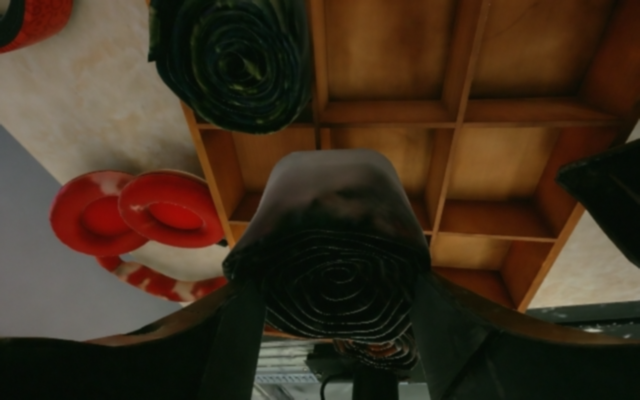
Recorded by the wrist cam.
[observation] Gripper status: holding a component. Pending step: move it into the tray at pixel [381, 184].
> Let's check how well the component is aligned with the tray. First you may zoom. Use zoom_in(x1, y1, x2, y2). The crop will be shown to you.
zoom_in(160, 20, 540, 400)
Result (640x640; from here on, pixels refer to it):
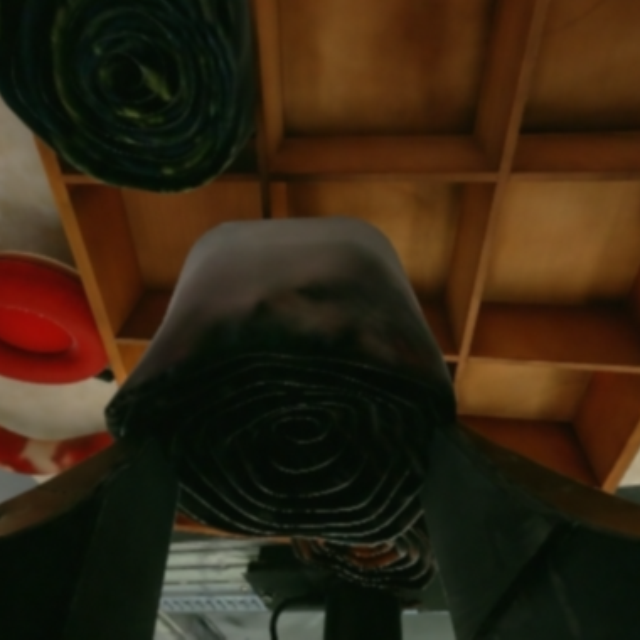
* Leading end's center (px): (291, 313)
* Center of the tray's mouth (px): (372, 276)
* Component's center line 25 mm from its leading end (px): (292, 355)
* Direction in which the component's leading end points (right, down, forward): [0.03, -0.56, 0.83]
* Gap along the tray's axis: 22.7 mm
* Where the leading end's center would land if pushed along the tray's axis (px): (297, 282)
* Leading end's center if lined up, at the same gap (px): (373, 308)

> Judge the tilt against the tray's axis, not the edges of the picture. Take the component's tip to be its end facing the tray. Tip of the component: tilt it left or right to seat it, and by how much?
Right by 7°

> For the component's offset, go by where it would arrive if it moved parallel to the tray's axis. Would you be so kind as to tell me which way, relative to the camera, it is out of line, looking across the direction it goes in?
Away from the camera

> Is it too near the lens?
No

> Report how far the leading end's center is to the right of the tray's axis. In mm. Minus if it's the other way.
-30.9

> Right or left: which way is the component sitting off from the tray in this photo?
left

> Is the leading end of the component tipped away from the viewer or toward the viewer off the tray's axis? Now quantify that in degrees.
1° away
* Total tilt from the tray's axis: 7°
